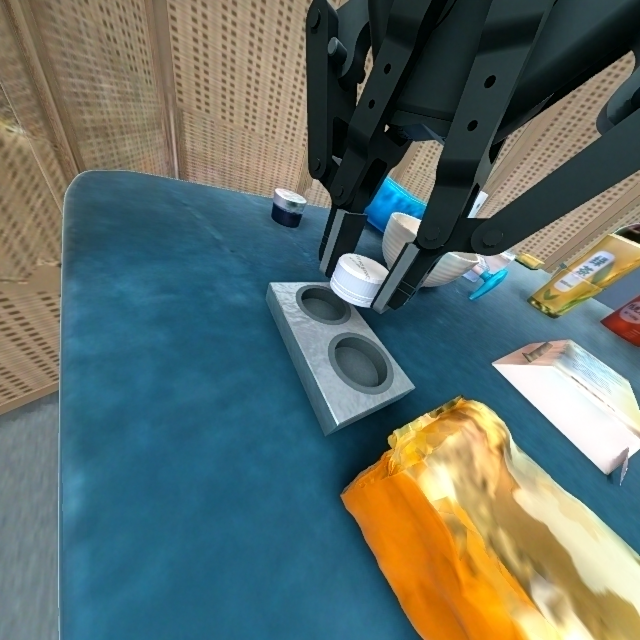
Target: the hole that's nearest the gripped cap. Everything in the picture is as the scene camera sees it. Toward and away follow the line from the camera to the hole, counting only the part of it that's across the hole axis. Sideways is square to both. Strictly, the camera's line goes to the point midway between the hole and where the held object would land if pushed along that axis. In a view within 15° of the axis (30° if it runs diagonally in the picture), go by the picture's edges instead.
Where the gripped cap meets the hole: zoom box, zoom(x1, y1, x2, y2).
zoom(250, 240, 400, 390)
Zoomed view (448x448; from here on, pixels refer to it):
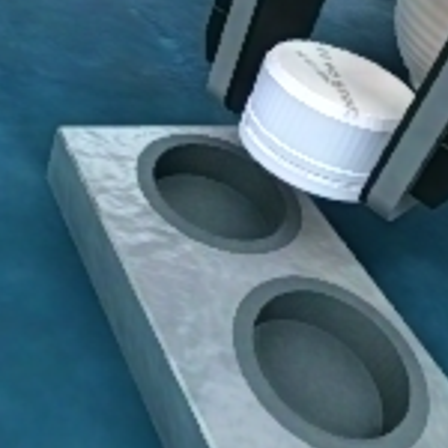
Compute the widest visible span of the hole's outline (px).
142 px
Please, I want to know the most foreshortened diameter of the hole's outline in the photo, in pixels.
84 px
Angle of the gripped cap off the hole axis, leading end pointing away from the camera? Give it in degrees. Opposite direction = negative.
-3.0
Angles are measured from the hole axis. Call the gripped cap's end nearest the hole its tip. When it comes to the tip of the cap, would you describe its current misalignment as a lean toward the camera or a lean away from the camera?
Toward
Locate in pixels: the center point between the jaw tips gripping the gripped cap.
[327, 119]
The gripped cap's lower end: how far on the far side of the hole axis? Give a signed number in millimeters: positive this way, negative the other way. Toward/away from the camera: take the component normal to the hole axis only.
-4.6
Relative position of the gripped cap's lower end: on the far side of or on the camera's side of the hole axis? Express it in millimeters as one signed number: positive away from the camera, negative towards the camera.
-4.6
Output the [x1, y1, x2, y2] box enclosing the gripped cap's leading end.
[238, 109, 387, 202]
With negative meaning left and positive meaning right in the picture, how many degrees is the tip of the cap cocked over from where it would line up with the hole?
4.0°
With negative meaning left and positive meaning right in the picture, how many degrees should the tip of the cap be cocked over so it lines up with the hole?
-4.0°
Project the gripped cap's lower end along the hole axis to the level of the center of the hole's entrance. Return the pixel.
[270, 227]
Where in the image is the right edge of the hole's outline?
[285, 221]
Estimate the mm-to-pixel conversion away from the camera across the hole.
2.5
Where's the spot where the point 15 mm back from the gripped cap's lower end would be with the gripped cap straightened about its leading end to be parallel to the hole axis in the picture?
[349, 91]
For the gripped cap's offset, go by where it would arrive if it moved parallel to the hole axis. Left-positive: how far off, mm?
-14.3 mm
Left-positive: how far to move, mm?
14.3 mm
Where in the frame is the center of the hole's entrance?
[221, 188]
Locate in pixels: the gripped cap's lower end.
[313, 152]
